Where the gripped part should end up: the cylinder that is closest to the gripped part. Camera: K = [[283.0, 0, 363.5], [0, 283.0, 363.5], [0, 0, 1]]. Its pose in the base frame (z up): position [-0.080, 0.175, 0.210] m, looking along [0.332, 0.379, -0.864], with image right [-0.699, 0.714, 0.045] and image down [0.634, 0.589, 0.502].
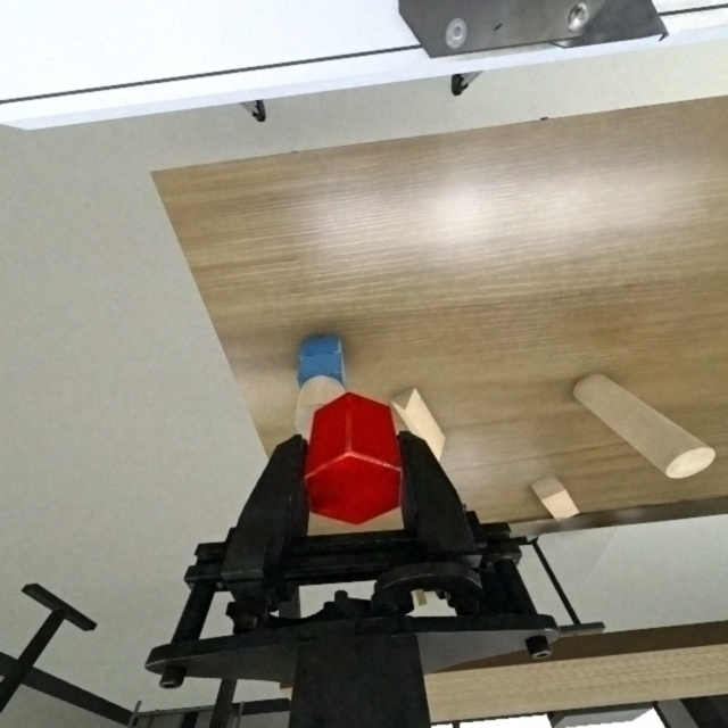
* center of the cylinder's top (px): x=319, y=424
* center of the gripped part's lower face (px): x=353, y=425
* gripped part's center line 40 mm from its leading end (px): x=353, y=493
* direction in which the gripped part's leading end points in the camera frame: [-0.04, -0.46, 0.89]
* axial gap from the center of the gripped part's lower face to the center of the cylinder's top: 0.0138 m
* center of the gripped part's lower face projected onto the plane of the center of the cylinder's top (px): x=353, y=408
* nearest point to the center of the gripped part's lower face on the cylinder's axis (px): x=317, y=441

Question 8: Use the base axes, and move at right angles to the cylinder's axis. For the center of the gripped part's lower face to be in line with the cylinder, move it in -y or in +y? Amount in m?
-y, 0.0064 m

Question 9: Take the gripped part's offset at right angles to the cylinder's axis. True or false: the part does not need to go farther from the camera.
False

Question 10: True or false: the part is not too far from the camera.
True

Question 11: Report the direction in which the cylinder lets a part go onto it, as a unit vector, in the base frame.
[0.00, 0.00, -1.00]

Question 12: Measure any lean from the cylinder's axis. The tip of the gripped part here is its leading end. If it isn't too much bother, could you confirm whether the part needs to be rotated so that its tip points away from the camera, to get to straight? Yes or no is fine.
No

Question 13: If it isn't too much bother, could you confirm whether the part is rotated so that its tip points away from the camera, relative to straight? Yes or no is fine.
Yes

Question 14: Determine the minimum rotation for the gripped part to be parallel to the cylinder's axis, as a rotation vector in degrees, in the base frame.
[-2, 1, 0]
